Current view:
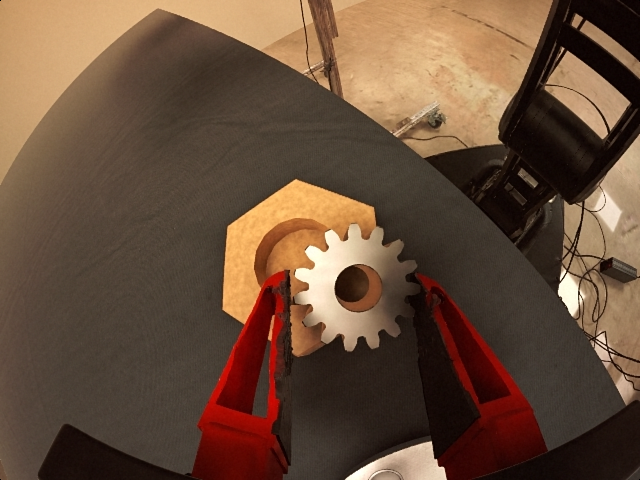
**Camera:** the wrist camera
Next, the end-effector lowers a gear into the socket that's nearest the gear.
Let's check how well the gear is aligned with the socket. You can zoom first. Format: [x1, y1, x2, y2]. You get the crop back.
[140, 100, 520, 480]
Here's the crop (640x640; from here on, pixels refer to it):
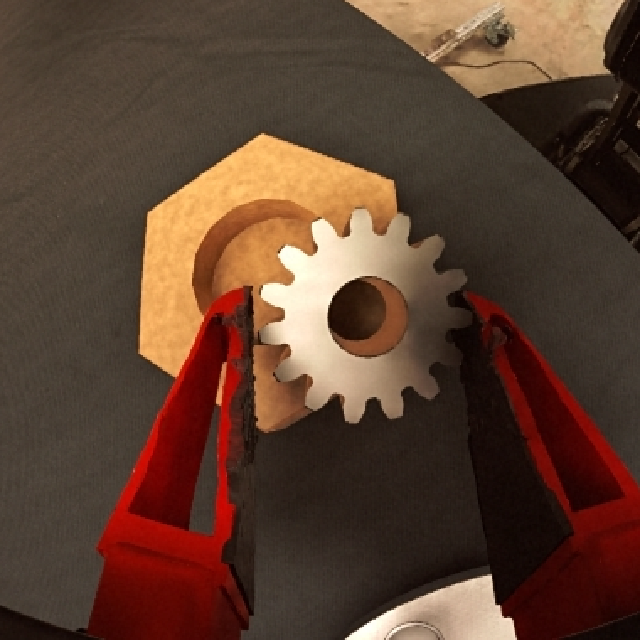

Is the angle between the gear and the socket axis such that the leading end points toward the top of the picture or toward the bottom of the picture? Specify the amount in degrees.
Up, 14°

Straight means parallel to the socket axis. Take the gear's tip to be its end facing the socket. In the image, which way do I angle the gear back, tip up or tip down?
Tip down

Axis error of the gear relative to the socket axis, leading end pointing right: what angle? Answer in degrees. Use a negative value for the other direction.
-10

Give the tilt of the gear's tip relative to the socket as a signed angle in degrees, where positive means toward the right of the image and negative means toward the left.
-10°

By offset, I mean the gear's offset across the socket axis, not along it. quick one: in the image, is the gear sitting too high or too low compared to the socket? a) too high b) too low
b

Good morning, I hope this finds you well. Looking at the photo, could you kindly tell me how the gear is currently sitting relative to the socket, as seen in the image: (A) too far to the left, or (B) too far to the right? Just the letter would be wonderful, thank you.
B

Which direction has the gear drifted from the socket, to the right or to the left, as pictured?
It has drifted to the right.

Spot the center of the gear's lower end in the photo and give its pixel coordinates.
(355, 310)

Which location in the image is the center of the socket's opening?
(262, 269)

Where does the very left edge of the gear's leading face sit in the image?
(268, 314)

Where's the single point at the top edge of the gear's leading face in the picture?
(354, 223)

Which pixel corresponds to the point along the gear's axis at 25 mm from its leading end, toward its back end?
(367, 317)

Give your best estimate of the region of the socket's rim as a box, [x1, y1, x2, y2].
[193, 198, 338, 345]

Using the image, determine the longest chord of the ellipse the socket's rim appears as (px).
153 px

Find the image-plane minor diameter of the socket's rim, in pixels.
139 px

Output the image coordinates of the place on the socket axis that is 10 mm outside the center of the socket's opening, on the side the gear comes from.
(251, 258)

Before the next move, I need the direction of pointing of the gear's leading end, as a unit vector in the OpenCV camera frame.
[0.02, 0.11, 0.99]

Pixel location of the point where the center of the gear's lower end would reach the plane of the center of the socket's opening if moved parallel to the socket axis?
(358, 315)

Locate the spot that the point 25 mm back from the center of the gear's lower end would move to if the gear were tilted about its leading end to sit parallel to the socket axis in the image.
(343, 286)
